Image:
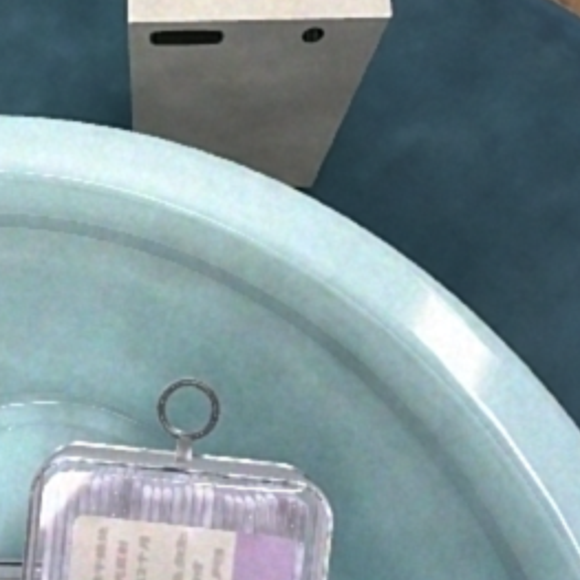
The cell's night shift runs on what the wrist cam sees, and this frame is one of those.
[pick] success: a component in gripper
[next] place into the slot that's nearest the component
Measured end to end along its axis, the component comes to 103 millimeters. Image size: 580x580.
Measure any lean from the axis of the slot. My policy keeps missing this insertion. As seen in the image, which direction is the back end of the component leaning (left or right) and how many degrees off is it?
Left, 7 degrees

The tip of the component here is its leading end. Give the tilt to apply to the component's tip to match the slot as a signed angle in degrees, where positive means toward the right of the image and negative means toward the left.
-7°

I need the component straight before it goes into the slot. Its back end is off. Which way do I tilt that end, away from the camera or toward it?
Toward the camera.
